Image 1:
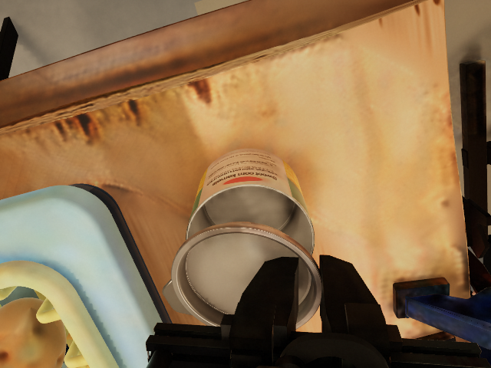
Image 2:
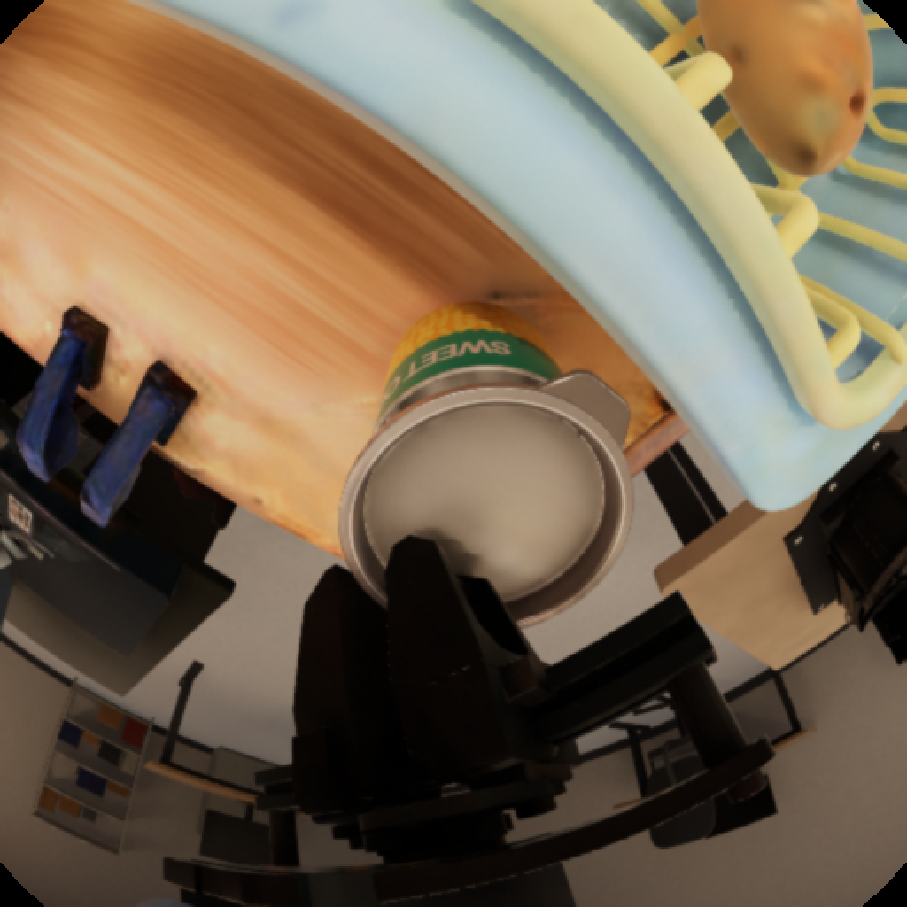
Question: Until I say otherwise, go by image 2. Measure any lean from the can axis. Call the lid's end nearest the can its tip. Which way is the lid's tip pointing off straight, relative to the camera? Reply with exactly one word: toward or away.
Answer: away
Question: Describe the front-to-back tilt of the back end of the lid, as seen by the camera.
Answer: Leaning toward the camera
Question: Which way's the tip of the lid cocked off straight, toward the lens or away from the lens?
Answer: Away
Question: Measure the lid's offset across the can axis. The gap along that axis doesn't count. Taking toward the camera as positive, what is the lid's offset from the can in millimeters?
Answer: 3.5 mm
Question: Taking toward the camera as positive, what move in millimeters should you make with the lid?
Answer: -3.5 mm
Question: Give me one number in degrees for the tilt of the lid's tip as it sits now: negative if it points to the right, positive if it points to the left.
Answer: +4°
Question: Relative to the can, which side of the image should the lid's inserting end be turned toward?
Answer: Right
